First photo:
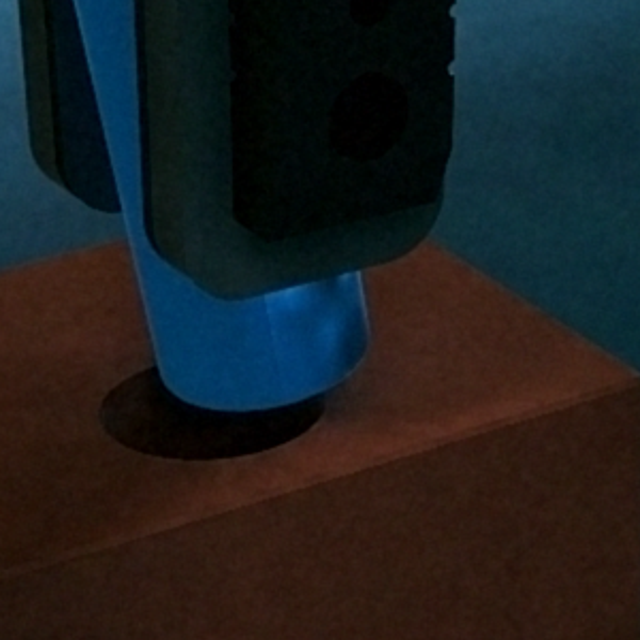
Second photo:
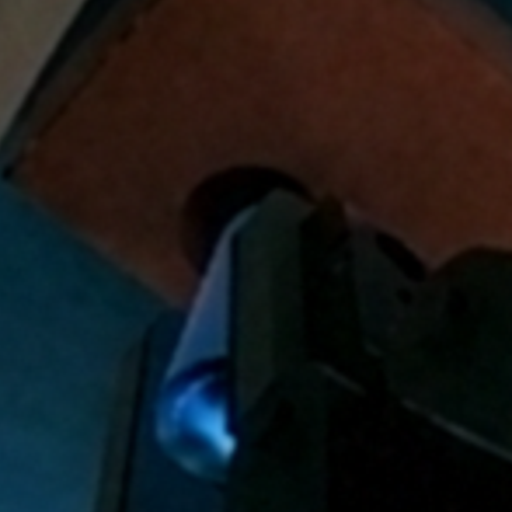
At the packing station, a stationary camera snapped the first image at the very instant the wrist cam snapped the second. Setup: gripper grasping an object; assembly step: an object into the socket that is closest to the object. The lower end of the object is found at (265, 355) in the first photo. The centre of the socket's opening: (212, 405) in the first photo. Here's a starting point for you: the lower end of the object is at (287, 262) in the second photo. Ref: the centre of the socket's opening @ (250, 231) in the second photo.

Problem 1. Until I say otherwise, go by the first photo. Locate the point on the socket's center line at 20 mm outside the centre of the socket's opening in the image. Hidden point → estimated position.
(194, 174)
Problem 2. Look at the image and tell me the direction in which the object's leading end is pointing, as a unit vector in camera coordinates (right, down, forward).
[0.18, 0.82, 0.54]
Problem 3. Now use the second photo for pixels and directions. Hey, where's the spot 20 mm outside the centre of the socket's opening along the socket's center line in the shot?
(245, 319)
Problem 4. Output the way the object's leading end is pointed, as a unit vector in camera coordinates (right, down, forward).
[0.18, -0.25, 0.95]
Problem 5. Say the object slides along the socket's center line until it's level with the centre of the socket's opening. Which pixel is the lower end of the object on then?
(287, 251)
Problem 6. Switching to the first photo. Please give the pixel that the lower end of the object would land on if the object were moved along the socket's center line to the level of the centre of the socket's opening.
(267, 385)
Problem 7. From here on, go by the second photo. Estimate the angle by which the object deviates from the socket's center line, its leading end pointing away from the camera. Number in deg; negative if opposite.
4
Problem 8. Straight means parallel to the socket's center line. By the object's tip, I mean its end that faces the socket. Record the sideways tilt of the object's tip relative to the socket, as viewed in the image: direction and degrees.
Right, 7°
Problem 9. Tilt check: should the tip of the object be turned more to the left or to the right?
left
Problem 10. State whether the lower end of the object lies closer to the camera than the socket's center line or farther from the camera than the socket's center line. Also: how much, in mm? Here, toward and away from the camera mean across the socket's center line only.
Farther, 2.8 mm
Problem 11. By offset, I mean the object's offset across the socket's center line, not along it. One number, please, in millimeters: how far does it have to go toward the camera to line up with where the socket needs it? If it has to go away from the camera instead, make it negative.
+2.8 mm
